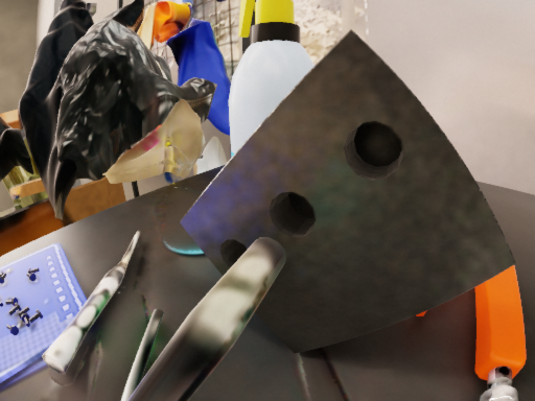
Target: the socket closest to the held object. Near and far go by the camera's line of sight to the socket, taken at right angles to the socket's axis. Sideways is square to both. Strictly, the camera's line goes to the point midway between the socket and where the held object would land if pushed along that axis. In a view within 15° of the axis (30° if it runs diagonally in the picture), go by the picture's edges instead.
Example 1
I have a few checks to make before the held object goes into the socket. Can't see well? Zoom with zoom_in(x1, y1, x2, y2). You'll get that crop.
zoom_in(180, 110, 410, 340)
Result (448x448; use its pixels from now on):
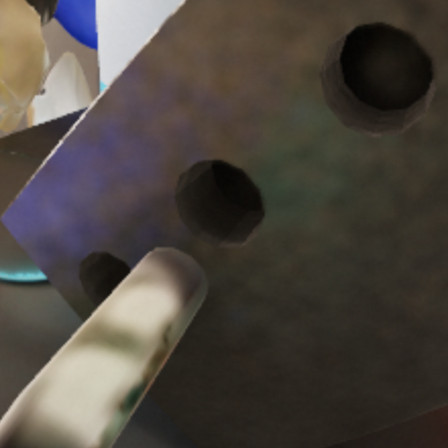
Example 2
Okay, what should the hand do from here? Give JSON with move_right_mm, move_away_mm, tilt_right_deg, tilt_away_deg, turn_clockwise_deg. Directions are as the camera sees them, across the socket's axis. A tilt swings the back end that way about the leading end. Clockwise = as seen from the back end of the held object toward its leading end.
{"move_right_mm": -3.1, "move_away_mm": -1.6, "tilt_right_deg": -4, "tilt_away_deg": -3, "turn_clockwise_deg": 0}
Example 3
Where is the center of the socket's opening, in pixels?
(218, 205)
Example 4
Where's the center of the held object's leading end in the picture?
(175, 277)
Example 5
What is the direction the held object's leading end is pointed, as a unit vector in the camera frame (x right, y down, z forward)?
[0.44, -0.43, 0.79]
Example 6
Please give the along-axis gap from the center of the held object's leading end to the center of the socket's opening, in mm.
19.5
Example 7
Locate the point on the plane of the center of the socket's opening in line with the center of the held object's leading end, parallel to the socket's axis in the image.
(225, 222)
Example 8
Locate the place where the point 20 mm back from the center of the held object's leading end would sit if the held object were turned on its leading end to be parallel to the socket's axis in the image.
(99, 356)
